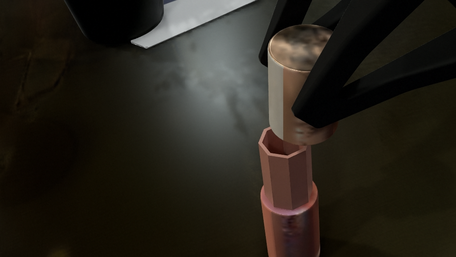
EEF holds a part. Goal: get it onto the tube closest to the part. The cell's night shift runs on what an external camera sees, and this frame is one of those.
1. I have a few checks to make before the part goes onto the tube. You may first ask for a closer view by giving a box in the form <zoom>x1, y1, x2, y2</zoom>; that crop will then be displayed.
<zoom>210, 10, 430, 230</zoom>
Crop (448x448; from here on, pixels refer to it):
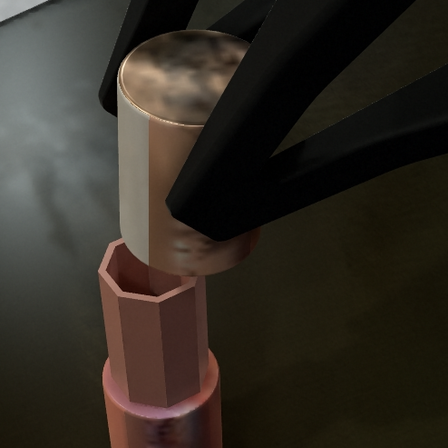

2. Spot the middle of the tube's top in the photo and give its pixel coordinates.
[150, 264]

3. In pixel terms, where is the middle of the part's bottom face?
[190, 227]

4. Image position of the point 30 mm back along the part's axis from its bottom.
[194, 101]

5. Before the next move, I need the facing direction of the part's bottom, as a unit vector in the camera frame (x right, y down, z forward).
[0.06, 0.70, 0.71]

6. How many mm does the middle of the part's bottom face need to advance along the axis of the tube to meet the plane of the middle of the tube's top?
12.9 mm

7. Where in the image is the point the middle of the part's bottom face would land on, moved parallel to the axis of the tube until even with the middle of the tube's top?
[192, 275]

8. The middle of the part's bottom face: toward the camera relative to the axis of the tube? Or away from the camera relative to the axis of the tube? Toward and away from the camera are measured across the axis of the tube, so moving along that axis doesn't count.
Toward

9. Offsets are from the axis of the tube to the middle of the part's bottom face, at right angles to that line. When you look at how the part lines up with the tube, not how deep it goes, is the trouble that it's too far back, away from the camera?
No

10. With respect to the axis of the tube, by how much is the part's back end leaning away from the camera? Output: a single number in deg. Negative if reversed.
-2

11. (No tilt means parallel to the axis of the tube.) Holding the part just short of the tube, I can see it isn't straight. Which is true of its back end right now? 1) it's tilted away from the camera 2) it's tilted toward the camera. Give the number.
2

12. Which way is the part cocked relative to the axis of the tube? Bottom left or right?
Left

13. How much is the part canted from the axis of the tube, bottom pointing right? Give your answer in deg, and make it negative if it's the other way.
-4
